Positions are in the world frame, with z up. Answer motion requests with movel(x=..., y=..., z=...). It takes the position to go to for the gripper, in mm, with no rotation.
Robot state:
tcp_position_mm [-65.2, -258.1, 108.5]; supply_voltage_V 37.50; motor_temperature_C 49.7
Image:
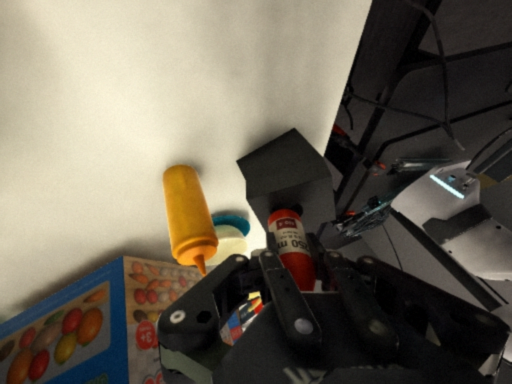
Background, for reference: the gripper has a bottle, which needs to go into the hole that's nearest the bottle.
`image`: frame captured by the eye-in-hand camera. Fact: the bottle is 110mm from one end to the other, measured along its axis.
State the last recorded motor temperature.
49.7 C
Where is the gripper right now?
[-65.2, -258.1, 108.5]
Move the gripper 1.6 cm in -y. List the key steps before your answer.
Now at [-65.2, -258.1, 108.5]
Move by [0.0, -16.0, 0.0]
x: -65.2 + 0.0 = -65.2
y: -258.1 - 16.0 = -274.1
z: 108.5 + 0.0 = 108.5
So: movel(x=-65.2, y=-274.1, z=108.5)
